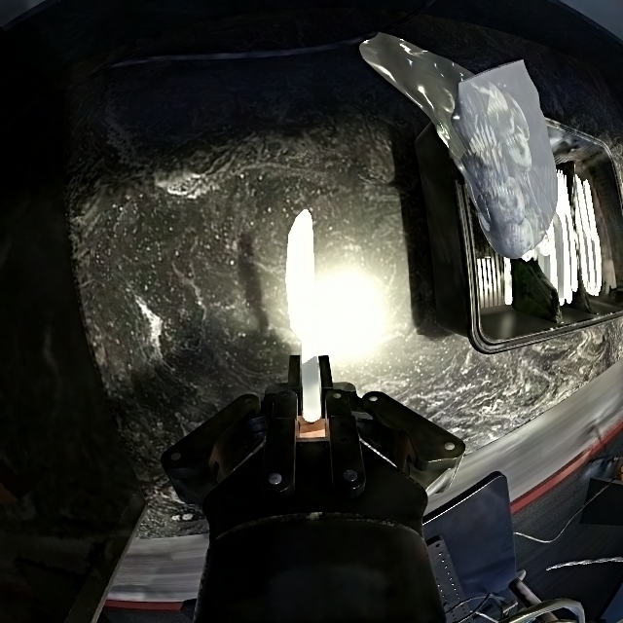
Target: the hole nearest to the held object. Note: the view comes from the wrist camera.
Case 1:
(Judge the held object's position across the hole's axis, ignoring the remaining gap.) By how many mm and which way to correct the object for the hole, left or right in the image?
6 mm left
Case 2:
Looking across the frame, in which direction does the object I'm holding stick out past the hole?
To the right.
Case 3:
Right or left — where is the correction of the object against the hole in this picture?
Left
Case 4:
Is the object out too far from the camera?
No
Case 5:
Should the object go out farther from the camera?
Yes
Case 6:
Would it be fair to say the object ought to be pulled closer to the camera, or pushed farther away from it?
pushed
